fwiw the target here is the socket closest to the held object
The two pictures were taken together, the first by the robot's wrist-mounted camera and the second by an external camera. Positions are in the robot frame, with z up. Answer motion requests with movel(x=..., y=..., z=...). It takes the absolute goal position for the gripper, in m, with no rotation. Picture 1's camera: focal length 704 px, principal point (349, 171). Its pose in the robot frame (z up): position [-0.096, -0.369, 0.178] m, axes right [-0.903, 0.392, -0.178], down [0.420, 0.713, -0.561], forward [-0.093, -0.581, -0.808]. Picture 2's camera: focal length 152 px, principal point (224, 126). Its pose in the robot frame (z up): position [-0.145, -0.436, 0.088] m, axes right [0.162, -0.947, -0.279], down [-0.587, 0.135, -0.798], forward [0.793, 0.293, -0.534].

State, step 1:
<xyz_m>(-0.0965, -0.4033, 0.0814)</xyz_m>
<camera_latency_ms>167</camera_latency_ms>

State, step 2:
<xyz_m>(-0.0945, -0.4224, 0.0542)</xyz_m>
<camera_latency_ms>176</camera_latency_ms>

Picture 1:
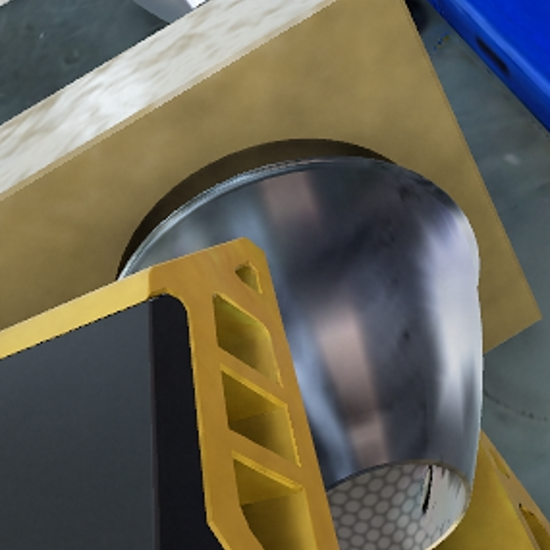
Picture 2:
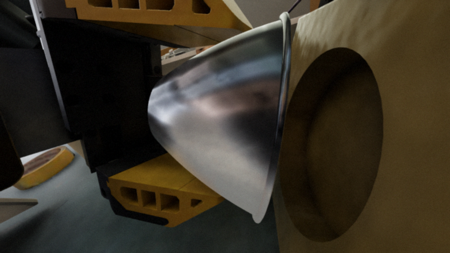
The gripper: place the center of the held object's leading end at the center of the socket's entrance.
movel(x=-0.0928, y=-0.4379, z=0.0398)
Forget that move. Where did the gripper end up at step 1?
(-0.0965, -0.4033, 0.0814)
